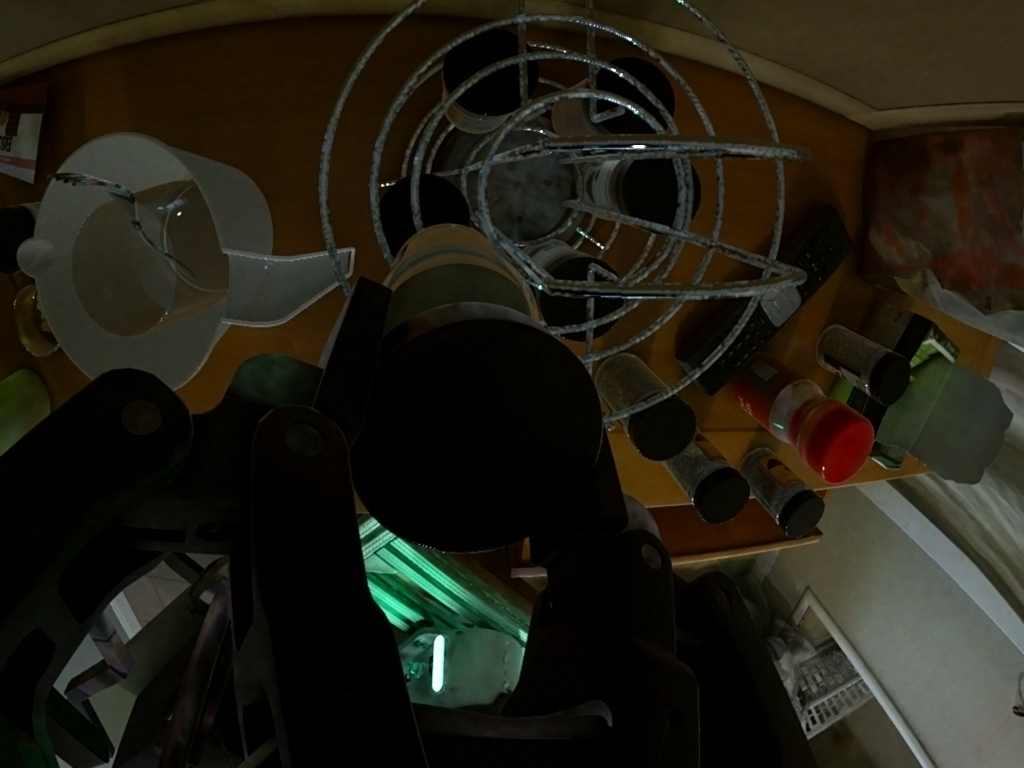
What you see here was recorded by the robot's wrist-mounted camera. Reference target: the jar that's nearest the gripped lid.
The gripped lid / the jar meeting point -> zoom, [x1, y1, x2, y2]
[280, 210, 640, 570]
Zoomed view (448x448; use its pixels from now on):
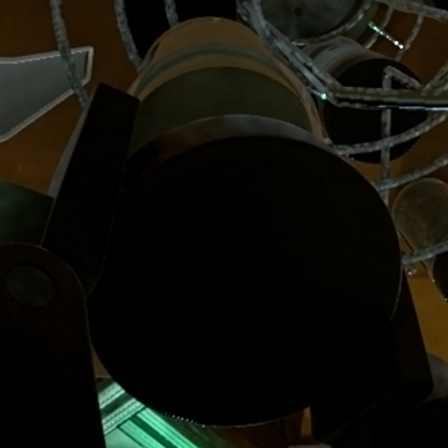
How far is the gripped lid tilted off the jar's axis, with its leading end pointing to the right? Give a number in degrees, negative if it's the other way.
-7.2
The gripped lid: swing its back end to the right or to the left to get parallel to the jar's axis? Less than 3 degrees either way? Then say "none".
Left
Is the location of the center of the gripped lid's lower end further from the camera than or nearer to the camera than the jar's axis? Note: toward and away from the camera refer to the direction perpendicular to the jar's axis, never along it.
Further
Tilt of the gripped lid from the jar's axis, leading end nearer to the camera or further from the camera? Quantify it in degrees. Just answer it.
Further, 0.8 degrees
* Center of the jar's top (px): (218, 153)
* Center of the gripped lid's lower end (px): (232, 260)
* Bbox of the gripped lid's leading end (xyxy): [83, 114, 370, 381]
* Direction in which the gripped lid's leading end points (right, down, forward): [-0.27, -0.36, 0.89]
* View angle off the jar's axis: 17.4 degrees
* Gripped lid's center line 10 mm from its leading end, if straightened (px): (237, 294)
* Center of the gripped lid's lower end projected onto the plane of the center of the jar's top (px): (221, 179)
